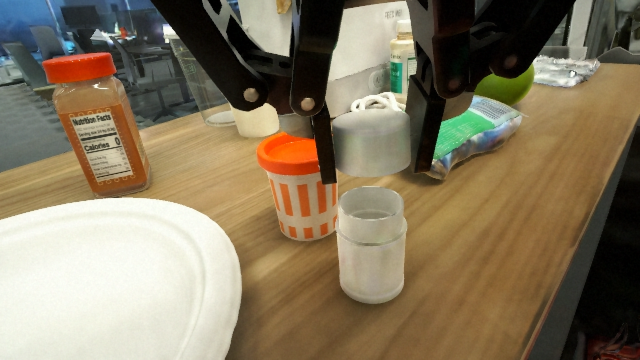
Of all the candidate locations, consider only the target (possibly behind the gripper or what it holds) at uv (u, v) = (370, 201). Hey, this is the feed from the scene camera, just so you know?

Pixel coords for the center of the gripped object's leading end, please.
(372, 162)
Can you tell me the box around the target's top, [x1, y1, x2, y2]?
[337, 185, 403, 220]
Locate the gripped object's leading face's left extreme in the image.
(334, 164)
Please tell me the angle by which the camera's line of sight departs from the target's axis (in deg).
59
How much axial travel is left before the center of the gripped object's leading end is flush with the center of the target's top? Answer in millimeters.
18.1 mm
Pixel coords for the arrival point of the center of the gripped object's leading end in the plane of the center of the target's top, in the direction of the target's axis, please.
(373, 197)
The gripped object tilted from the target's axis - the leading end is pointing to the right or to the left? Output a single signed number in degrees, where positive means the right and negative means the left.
+2
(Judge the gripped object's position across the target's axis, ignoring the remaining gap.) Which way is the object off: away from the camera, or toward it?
away
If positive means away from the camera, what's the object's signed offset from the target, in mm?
+3.2 mm
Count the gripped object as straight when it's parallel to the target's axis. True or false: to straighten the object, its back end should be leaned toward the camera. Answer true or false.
true
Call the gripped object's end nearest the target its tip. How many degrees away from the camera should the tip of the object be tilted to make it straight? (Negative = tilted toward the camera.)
4°
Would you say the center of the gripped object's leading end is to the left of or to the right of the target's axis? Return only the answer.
Right
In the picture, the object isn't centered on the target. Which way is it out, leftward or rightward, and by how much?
Rightward, 1.3 mm
